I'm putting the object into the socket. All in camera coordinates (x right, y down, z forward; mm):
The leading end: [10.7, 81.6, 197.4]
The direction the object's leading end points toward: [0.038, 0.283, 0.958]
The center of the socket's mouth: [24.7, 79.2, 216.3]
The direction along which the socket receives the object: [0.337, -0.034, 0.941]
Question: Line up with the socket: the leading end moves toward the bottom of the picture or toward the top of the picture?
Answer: up

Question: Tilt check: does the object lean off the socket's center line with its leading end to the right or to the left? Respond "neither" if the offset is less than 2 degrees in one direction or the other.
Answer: left

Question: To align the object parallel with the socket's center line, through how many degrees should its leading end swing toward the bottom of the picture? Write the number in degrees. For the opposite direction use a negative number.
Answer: -18.5

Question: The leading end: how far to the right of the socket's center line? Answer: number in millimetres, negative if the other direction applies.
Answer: -6.7
